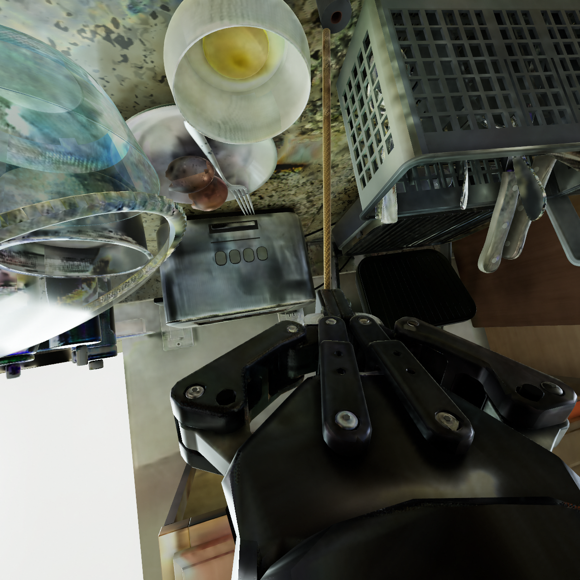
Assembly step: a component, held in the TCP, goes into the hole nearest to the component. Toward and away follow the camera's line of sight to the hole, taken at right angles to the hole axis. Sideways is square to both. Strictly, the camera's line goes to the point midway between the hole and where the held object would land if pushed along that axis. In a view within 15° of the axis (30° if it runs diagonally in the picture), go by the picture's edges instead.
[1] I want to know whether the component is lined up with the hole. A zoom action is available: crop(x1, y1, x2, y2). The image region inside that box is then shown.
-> crop(270, 0, 370, 100)
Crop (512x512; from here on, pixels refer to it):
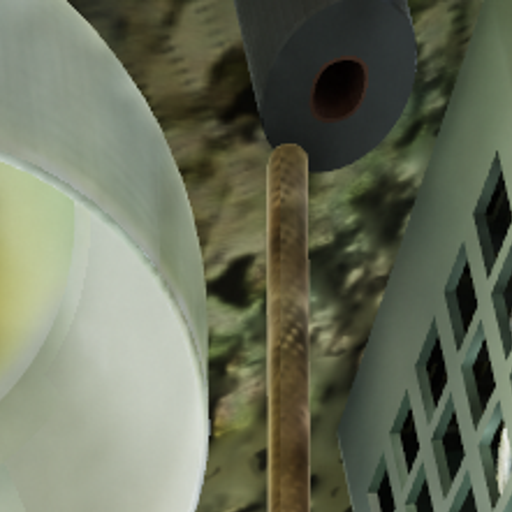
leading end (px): (287, 159)
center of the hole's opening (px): (339, 89)
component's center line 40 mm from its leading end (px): (288, 448)
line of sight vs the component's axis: 43 deg
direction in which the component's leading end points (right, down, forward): [0.00, -1.00, 0.07]
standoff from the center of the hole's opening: 10.0 mm
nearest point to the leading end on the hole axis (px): (354, 153)
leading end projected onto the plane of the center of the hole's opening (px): (272, 96)
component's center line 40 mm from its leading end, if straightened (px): (348, 424)
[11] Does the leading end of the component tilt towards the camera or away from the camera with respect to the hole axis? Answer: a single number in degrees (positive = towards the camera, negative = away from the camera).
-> 0
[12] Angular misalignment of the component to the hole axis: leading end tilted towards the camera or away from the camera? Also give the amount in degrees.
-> 0 deg
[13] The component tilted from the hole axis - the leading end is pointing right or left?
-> right
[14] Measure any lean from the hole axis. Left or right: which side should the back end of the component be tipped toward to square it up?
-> Right
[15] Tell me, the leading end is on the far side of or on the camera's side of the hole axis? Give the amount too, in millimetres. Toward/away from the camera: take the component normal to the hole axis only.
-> camera's side, 3.7 mm
